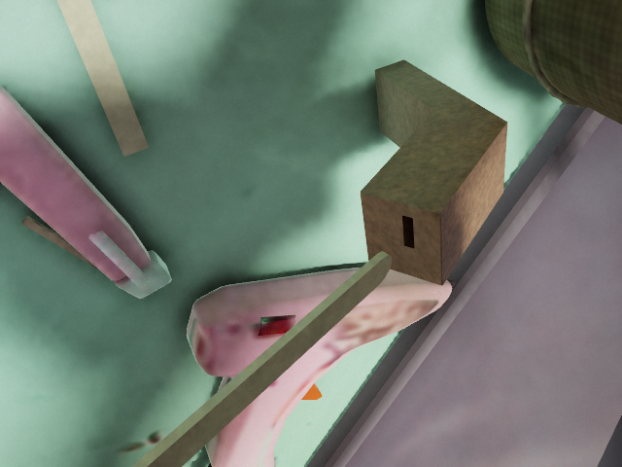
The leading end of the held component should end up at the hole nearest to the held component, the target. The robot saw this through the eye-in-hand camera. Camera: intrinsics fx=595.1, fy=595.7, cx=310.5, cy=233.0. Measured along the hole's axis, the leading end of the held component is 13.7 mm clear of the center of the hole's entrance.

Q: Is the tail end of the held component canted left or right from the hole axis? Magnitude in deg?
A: left, 8.2°
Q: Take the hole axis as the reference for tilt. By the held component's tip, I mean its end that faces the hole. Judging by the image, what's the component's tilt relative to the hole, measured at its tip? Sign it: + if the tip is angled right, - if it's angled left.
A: 8.2°
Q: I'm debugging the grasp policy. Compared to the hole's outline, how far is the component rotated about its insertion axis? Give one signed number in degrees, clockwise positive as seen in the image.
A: 10.3°
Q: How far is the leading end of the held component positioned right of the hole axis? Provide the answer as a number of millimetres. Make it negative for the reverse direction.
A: 0.3
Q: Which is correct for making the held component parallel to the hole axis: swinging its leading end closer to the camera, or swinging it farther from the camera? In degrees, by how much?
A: closer, 1.1°
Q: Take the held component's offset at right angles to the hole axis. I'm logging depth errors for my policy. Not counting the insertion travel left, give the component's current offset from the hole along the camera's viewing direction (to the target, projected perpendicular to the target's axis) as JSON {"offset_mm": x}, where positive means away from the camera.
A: {"offset_mm": -2.4}
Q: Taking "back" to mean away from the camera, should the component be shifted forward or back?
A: back
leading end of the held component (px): (388, 260)
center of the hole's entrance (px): (408, 232)
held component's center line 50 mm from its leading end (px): (247, 386)
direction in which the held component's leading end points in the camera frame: [0.65, -0.49, 0.58]
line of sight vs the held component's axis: 50.4°
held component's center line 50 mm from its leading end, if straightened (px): (272, 412)
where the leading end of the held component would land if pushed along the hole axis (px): (413, 228)
